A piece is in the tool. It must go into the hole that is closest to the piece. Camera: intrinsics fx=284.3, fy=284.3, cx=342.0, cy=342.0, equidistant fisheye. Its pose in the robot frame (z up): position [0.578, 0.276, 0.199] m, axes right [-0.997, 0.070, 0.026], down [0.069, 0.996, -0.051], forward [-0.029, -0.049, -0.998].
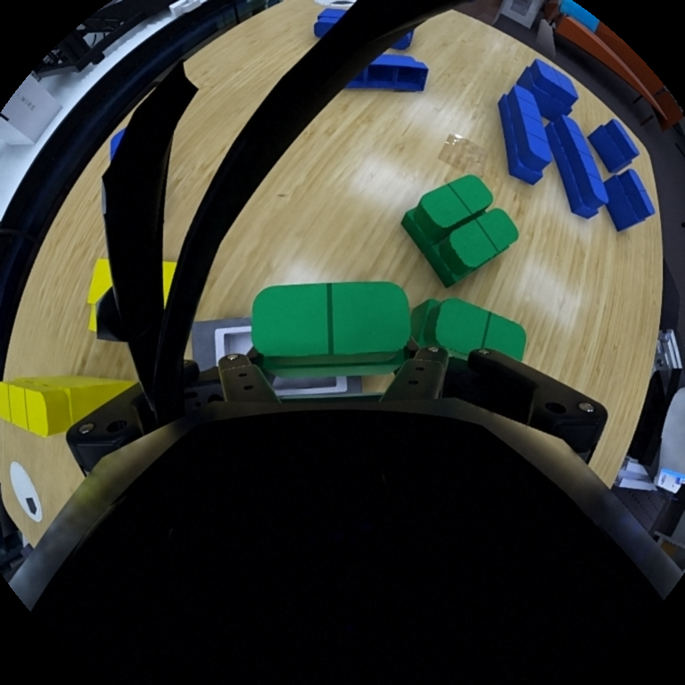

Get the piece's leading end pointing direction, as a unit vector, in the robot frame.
[-0.01, 0.17, -0.98]
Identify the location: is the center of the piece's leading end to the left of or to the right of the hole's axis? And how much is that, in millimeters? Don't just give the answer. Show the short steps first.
Leading end at (334, 349), hole at (277, 359)
Gap along the axis ≈ 6.4 mm
Pushed straight in, it lands at (334, 349)
Its miss has a component of 56.6 px to the right
Scale that way ≈ 1.68 px/mm
Offset = 56.6 / 1.68 = 33.7 mm
Answer: Right, 33.7 mm
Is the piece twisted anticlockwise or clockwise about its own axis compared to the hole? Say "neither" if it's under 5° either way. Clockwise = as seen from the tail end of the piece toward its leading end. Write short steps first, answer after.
Across its leading end, its midline runs from (279, 350) to (389, 346)
Matched to the hole, that would run from (279, 352) to (389, 345)
So it's rolled about 2° clockwise
Answer: neither
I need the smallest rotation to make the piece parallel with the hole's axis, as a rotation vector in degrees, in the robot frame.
[-10, -1, 0]
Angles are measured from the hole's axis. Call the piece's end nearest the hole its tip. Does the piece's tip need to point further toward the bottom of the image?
No
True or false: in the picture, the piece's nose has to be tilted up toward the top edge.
True
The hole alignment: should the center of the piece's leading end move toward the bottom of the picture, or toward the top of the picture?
Down
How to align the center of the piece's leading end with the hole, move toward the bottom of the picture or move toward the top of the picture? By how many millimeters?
Down, 6.3 mm
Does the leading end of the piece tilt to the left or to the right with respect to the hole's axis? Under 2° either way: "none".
none
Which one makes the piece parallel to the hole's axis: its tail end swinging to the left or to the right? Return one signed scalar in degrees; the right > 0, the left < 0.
1
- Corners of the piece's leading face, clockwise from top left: (279, 324), (387, 320), (391, 374), (279, 378)
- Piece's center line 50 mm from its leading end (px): (330, 323)
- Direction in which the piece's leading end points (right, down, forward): [0.00, 0.22, 0.98]
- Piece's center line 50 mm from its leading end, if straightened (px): (333, 345)
